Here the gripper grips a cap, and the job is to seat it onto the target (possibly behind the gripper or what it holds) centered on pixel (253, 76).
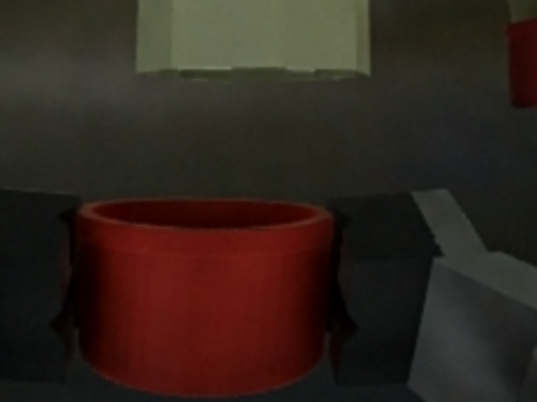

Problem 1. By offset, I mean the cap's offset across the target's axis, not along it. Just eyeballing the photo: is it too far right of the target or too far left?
It's too far left.
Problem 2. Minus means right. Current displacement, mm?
5.1 mm
